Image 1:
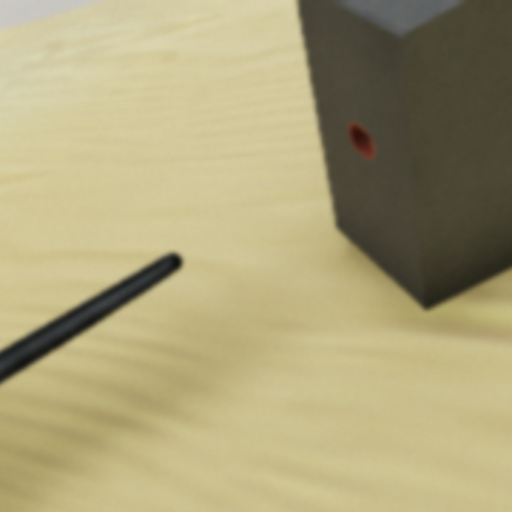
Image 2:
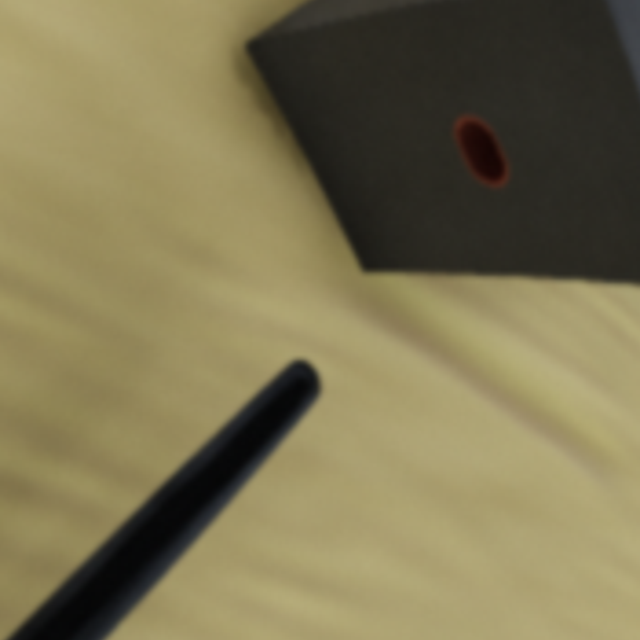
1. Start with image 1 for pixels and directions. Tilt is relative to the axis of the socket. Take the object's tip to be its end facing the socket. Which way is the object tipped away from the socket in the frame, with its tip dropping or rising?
rising
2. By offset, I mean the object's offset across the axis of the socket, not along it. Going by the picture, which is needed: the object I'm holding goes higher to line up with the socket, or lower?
higher
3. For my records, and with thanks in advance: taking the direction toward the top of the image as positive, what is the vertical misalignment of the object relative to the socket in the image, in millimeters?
-3 mm
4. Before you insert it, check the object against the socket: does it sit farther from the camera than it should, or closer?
Closer
